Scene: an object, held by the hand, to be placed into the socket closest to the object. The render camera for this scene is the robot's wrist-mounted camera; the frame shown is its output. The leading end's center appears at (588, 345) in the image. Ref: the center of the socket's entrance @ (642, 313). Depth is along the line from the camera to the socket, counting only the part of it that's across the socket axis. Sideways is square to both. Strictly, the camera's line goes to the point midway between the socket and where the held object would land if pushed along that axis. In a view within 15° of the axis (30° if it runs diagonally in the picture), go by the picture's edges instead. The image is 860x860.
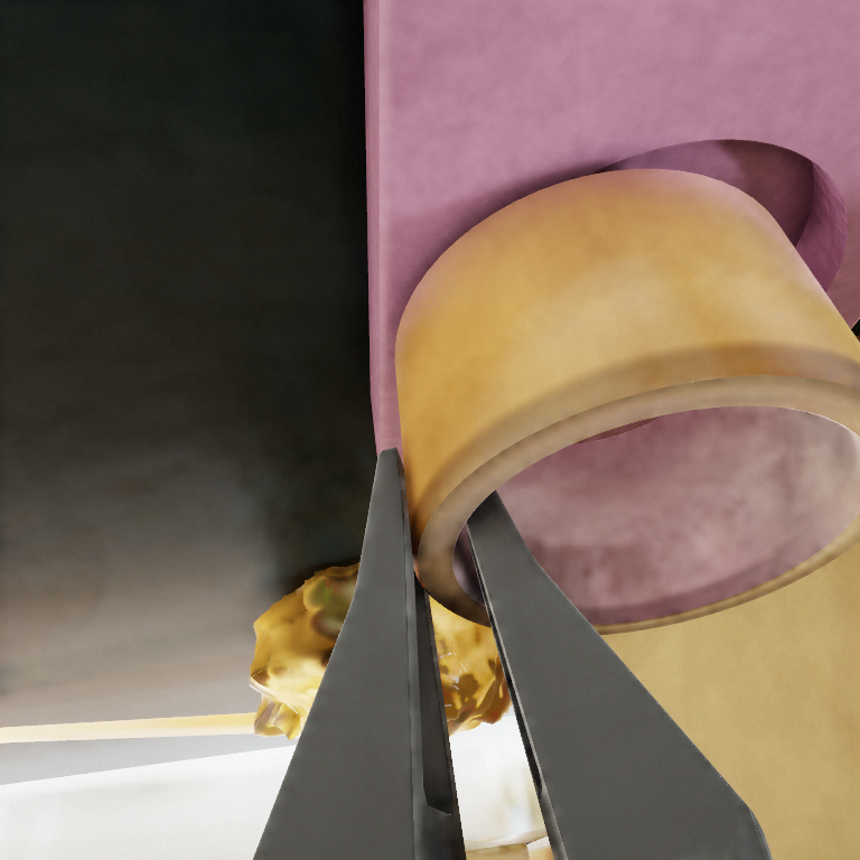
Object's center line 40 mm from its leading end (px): (642, 502)
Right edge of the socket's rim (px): (847, 232)
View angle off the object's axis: 48°
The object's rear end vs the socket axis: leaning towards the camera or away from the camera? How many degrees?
Towards, 6°
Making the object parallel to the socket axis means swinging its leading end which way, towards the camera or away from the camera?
Towards
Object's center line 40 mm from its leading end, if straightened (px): (645, 511)
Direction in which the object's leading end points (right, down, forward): [-0.09, -0.78, 0.62]
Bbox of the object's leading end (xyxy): [394, 166, 792, 461]
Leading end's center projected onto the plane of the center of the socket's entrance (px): (580, 320)
